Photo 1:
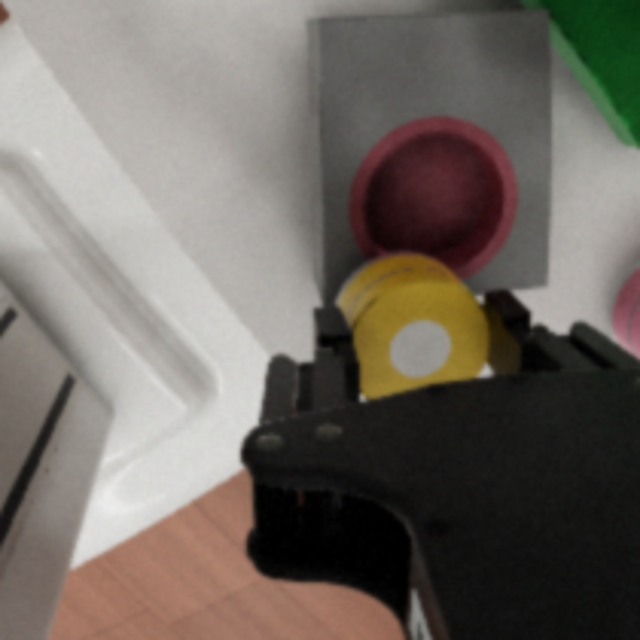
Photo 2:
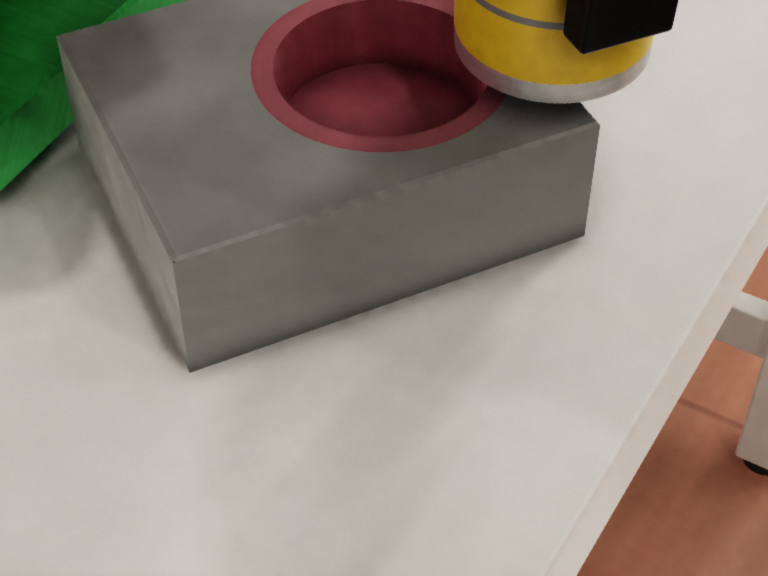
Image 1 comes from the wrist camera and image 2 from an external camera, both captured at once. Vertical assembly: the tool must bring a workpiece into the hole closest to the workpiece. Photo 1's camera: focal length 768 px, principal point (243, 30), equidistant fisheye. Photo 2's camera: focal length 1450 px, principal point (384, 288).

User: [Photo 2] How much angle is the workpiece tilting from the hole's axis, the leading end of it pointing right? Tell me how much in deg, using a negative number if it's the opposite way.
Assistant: 0

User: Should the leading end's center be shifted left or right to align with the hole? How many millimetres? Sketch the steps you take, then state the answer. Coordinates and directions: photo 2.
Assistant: Leading end at (552, 40), hole at (381, 64)
Gap along the axis ≈ 3.7 mm
Pushed straight in, it lands at (550, 56)
Its miss has a component of 168.3 px right
Scale that way ≈ 5.19 px/mm
Offset = 168.3 / 5.19 = 32.4 mm
=> left, 32.4 mm

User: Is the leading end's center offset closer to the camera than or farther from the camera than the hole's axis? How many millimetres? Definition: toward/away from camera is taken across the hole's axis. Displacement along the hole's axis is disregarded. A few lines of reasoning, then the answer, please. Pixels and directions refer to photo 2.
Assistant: Photo 2: leading end at (552, 40), hole at (381, 64)
Photo 1: leading end at (398, 313), hole at (435, 204)
Let g be the gap along the axis, d the offset away from photo 2's camera, and s the offset to the right in photo 2
s ≈ 32.4 mm
In photo 2 it looks 4.5 mm out along the axis: 0.78 g + 0.62 d - 0.05 s = 4.5
In photo 1 it looks 12.7 mm out along the axis: 0.34 g + 0.92 d + 0.21 s = 12.7
Solving: g = 3.9 mm, d = 5.0 mm
=> farther, 5.0 mm
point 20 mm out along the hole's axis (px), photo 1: (455, 220)
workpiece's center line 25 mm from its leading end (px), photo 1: (418, 346)
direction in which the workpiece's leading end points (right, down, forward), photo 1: [-0.01, 0.01, 1.00]
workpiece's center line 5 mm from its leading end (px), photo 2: (554, 19)
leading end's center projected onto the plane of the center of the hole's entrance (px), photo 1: (396, 308)

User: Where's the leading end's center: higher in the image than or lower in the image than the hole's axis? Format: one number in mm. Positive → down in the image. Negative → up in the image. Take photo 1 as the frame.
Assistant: 31.1

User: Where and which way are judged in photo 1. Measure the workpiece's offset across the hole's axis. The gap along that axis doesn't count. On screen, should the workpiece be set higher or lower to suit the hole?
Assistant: higher
